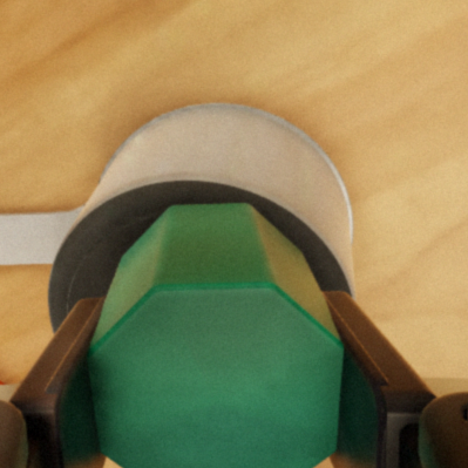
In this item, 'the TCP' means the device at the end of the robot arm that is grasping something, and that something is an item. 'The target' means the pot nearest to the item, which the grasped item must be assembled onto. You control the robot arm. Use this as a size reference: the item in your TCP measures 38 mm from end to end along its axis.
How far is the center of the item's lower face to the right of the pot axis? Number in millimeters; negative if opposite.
+1.6
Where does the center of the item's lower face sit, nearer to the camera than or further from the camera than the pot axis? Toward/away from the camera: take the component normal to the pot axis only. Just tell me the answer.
nearer
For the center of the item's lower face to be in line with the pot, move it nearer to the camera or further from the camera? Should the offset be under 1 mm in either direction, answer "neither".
further
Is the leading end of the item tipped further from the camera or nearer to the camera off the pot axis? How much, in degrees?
further, 6 degrees
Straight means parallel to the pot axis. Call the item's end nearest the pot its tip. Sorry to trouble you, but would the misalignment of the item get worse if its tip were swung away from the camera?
Yes
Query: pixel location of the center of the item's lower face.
(210, 287)
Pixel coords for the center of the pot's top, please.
(192, 335)
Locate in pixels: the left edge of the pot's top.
(65, 303)
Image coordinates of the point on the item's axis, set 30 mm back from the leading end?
(214, 371)
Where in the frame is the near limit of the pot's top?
(220, 215)
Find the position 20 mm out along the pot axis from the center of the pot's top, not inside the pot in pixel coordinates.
(177, 394)
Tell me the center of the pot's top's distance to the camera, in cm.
11.9 cm
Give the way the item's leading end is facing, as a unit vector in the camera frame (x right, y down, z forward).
[0.05, -0.35, 0.93]
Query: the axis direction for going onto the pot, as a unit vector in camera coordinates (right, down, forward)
[0.18, -0.42, 0.89]
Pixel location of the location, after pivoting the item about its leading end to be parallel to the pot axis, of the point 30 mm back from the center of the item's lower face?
(189, 381)
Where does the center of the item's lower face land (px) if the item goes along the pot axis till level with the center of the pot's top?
(212, 279)
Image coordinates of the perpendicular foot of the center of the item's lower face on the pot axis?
(189, 345)
